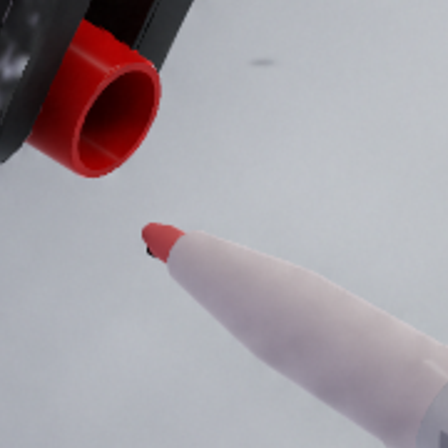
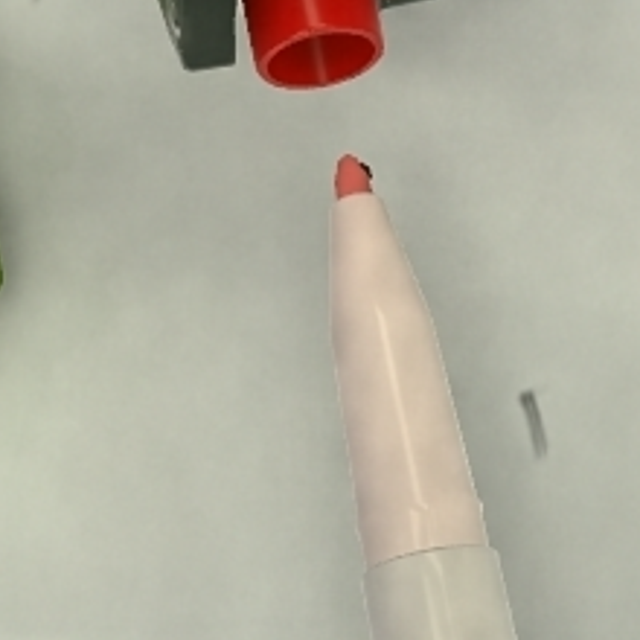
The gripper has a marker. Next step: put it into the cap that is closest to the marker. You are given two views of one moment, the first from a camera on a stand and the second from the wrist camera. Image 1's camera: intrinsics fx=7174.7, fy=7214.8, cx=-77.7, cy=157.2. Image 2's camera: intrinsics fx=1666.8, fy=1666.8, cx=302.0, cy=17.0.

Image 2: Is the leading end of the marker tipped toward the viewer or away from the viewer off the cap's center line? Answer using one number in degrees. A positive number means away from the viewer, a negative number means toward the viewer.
1
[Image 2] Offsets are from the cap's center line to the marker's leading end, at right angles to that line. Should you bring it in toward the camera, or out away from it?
In toward the camera
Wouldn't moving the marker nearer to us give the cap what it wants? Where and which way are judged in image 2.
Yes
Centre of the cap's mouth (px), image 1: (116, 120)
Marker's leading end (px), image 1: (145, 229)
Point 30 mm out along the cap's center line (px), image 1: (399, 299)
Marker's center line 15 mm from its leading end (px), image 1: (285, 316)
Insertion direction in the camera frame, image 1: [-0.71, -0.46, 0.54]
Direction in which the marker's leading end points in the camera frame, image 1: [-0.71, -0.44, 0.55]
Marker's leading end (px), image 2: (347, 156)
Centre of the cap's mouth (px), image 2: (321, 59)
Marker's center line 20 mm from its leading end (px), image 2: (395, 392)
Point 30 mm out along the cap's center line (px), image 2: (398, 429)
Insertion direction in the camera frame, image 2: [-0.18, -0.87, 0.47]
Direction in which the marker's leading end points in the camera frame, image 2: [-0.17, -0.86, 0.49]
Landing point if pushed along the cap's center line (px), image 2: (334, 93)
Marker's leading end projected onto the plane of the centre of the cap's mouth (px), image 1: (92, 196)
